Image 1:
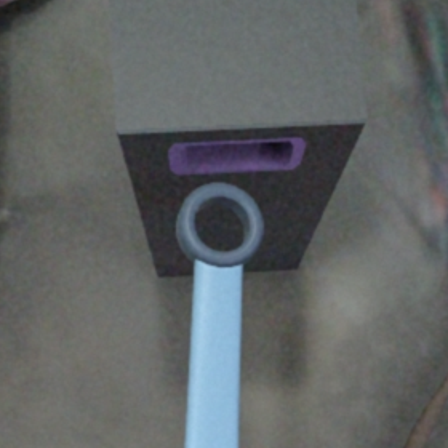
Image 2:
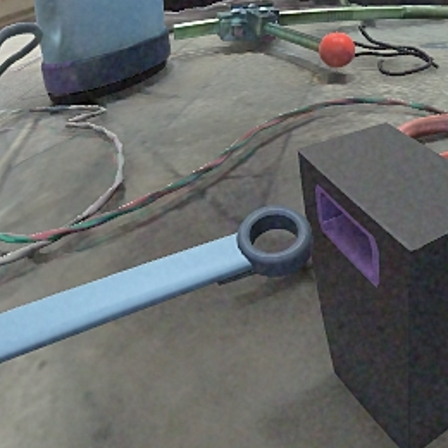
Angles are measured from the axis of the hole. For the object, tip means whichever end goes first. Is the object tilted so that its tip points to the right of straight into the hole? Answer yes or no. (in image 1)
yes
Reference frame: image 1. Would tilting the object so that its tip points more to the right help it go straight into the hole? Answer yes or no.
no
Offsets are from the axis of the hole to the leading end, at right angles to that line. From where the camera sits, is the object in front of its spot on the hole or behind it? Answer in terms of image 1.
in front
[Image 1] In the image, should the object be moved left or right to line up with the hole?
Right
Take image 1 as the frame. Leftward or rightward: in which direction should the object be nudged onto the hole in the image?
Rightward
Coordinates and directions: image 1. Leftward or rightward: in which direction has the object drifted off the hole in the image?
Leftward
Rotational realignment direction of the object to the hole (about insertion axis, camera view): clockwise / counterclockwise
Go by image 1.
counterclockwise
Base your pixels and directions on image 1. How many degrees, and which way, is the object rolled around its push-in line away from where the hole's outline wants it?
10.5° clockwise.
